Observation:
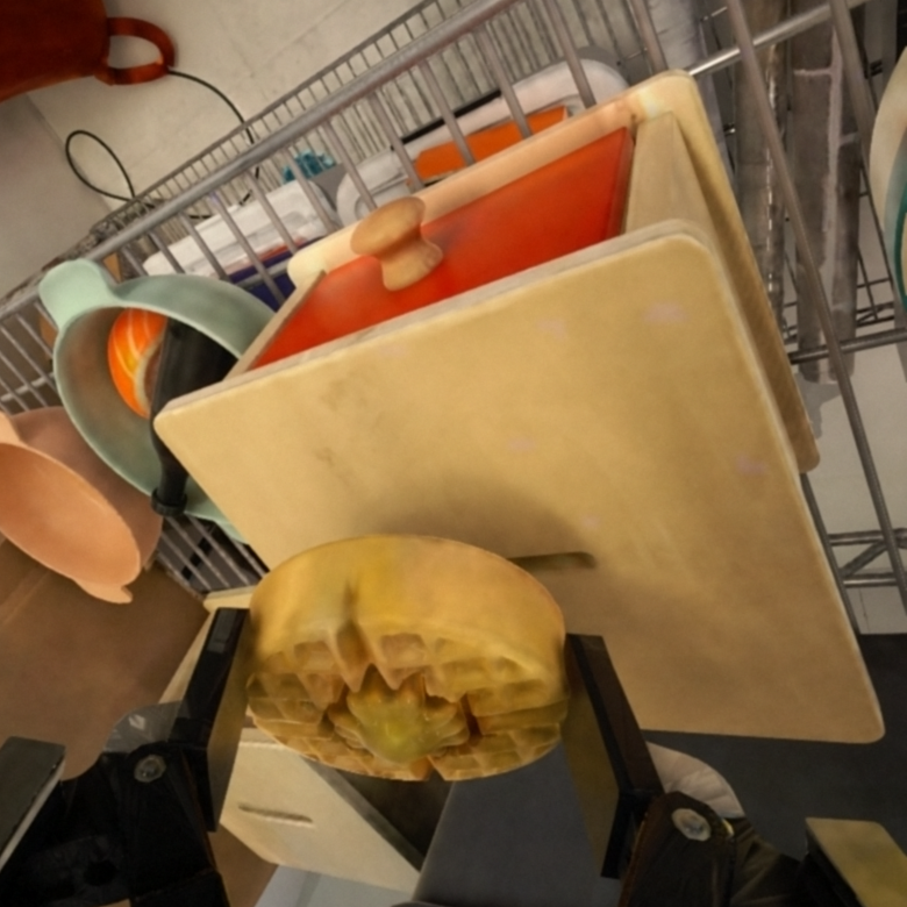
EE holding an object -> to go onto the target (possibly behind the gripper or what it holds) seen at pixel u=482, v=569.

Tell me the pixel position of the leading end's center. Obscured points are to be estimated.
[401, 624]
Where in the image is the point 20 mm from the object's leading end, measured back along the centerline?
[399, 706]
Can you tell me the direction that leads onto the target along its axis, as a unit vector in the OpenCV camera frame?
[0.37, -0.61, 0.70]
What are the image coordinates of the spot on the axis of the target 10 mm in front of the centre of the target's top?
[475, 598]
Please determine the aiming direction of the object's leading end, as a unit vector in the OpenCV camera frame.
[0.12, -0.65, 0.75]
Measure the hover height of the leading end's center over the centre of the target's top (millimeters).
28.9
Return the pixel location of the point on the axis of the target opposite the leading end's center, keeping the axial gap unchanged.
[459, 662]
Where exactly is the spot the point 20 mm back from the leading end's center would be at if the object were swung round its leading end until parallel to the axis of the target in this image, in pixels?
[375, 700]
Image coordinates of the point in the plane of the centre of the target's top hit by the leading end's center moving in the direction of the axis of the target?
[431, 535]
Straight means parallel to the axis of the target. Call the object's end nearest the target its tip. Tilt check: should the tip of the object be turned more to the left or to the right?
right
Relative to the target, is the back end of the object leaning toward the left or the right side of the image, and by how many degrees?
Toward the right side, 15 degrees
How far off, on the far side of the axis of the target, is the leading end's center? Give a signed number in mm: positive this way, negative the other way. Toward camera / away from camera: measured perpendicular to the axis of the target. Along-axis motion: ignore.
-6.7
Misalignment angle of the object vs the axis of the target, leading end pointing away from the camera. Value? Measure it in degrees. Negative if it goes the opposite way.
1
